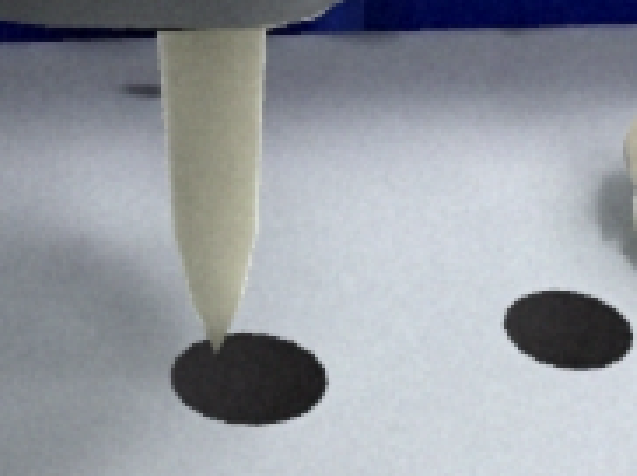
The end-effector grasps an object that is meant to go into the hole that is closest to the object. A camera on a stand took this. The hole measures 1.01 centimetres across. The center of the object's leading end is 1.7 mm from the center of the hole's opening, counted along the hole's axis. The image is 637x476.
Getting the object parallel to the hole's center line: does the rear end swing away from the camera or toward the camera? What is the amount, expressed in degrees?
away, 1°

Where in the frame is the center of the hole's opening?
[250, 377]

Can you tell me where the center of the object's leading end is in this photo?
[217, 354]

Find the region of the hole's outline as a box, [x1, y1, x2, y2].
[171, 332, 327, 424]

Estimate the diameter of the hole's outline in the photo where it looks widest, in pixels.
157 px

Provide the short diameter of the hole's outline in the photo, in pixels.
92 px

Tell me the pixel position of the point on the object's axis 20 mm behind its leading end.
[213, 110]

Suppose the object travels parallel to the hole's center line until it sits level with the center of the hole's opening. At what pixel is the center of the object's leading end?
[217, 372]

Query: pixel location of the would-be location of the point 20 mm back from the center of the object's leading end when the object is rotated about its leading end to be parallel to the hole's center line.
[207, 107]
